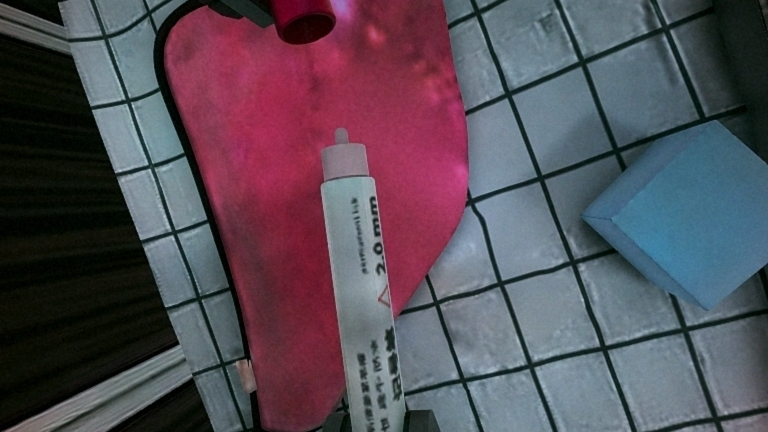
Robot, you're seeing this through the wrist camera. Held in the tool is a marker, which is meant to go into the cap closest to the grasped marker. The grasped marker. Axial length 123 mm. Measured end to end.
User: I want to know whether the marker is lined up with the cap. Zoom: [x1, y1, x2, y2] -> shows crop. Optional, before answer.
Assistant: [110, 0, 520, 410]
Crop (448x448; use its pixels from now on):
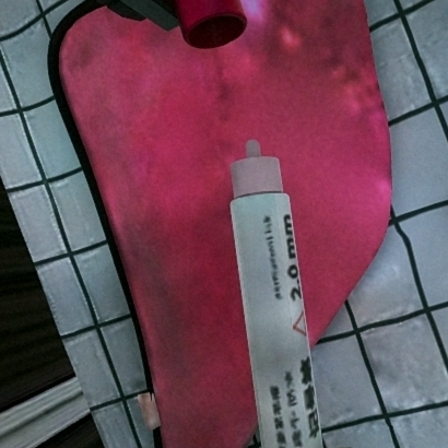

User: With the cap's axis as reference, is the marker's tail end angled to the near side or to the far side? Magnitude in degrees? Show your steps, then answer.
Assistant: If it were straight, the marker would be seen about 76° from end-on
It's seen about 74° from end-on
Its tail end leans 76 - 74 = 2° to the near side, so its leading end points to the far side
So: 2° to the near side

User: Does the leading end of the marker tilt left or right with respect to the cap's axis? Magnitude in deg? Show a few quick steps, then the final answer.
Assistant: Leading end at (251, 139)
50 mm back along its center line: (277, 334)
If it were straight, that would be at (312, 325)
The difference has a component of 35.6 px left
At about 3.95 px/mm, that's 35.6 / 3.95 = 9.0 mm
Its tail end leans asin(9.0 / 50) = 10° that way, so its leading end points right
So: 10° right

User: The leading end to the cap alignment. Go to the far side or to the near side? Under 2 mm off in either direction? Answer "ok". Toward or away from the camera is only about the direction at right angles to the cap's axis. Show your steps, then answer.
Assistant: Leading end at (251, 139), cap at (216, 32)
Gap along the axis ≈ 26.7 mm
Pushed straight in, it lands at (219, 40)
Its miss has a component of 8.9 px to the far side
Scale that way ≈ 1.99 px/mm
Offset = 8.9 / 1.99 = 4.5 mm
So: Near side
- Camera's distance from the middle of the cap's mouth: 12.0 cm
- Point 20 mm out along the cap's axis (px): (241, 109)
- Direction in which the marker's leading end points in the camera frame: [-0.14, -0.99, 0.04]
